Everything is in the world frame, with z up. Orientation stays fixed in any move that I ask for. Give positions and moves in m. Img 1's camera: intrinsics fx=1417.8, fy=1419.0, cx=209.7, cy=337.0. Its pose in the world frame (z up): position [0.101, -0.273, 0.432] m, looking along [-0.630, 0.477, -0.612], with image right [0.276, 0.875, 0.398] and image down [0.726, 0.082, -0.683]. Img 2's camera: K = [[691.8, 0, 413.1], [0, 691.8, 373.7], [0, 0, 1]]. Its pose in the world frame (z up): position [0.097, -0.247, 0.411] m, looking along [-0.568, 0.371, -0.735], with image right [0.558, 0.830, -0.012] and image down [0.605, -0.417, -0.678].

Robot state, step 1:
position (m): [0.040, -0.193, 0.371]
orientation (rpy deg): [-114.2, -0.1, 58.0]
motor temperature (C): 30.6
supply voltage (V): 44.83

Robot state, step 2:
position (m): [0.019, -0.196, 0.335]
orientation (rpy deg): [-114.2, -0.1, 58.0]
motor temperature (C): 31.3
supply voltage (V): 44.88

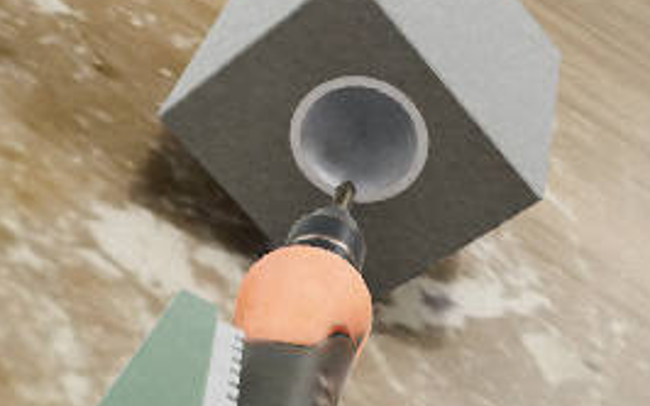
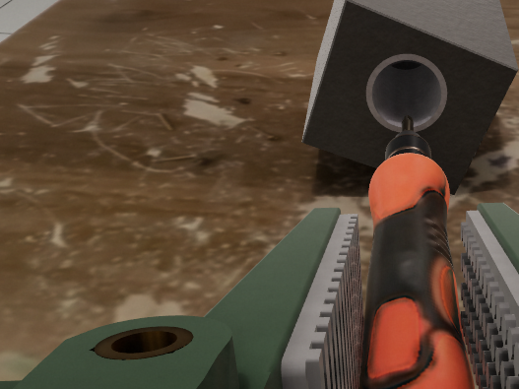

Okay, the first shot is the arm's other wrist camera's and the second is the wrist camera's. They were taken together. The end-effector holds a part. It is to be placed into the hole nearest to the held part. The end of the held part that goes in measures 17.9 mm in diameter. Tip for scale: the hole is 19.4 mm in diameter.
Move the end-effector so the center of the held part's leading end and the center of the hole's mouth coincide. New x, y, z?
[0.002, -0.185, 0.331]
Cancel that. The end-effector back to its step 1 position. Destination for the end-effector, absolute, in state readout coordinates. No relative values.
[0.040, -0.193, 0.371]
